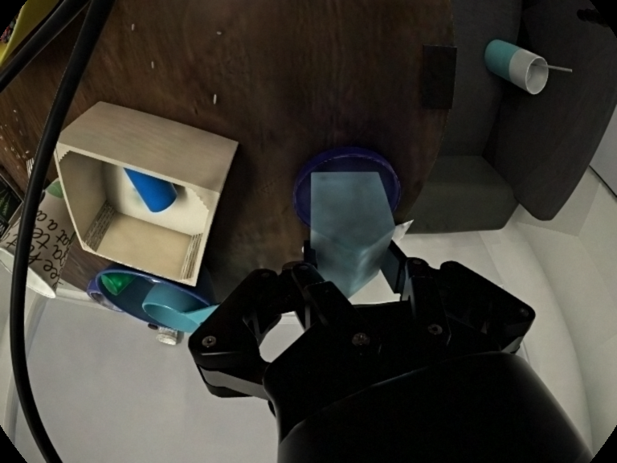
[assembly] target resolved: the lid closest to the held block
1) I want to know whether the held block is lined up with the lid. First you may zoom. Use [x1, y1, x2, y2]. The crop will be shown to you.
[200, 80, 440, 320]
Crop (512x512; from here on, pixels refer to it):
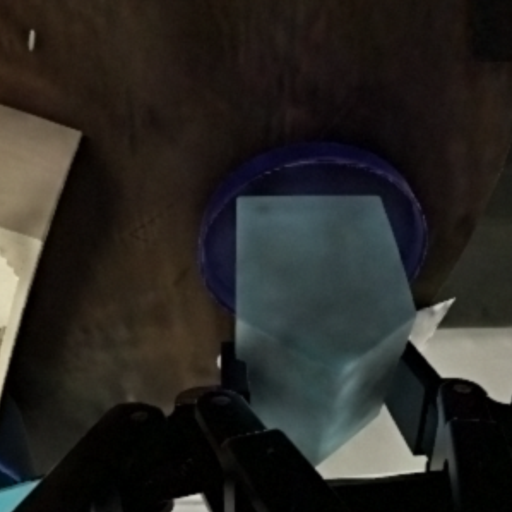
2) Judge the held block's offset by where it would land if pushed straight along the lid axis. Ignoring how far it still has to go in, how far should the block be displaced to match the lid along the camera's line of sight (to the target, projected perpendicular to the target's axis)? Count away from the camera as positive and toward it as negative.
+18 mm
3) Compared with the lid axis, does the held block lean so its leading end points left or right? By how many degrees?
0 degrees
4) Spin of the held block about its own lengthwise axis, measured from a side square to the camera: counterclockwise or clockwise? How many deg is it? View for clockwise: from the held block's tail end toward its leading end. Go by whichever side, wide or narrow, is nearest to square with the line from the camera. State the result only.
clockwise, 13 degrees
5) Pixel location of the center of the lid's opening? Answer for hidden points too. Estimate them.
(315, 259)
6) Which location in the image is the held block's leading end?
(303, 250)
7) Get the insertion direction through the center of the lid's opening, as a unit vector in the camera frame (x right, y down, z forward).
[-0.03, -0.76, 0.65]
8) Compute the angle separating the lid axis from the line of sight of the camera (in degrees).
44 degrees
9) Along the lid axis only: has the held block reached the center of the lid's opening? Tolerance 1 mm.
no
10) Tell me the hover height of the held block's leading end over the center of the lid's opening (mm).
13 mm
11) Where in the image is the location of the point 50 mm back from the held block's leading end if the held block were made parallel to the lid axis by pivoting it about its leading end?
(322, 362)
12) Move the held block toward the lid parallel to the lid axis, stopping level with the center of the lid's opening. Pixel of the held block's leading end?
(299, 228)
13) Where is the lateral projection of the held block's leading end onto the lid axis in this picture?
(319, 282)
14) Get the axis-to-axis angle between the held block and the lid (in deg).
0 degrees
